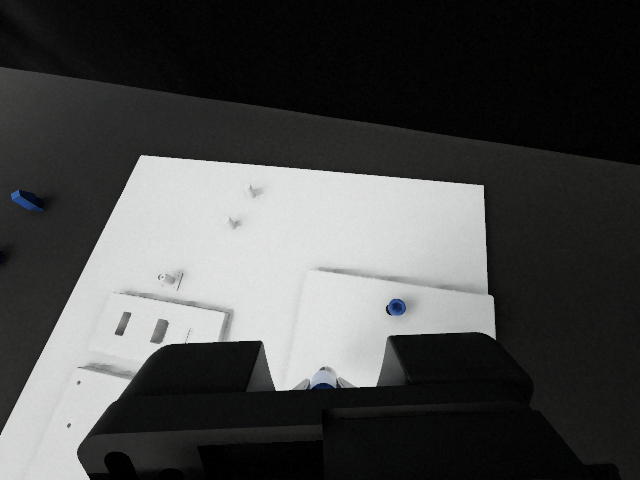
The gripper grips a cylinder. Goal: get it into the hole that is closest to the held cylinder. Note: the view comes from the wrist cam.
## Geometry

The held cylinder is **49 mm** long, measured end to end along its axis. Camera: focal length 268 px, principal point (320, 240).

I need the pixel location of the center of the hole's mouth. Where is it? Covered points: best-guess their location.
(326, 378)

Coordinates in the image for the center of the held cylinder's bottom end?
(323, 383)

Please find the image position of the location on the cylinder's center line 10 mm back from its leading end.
(323, 386)

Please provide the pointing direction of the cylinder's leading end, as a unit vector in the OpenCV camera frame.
[0.01, 0.33, 0.94]

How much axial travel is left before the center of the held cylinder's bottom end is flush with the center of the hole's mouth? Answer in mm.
Hard to tell from nearly end-on: roughly 20 to 44 mm. A side view would help.

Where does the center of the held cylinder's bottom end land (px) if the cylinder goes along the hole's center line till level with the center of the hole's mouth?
(327, 378)

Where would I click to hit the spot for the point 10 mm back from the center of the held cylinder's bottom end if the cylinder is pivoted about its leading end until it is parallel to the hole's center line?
(321, 385)

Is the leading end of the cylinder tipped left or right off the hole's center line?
Left

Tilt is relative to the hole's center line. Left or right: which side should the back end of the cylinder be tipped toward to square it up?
Left

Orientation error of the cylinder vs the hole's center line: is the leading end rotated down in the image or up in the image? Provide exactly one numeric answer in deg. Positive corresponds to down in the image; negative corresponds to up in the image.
-2
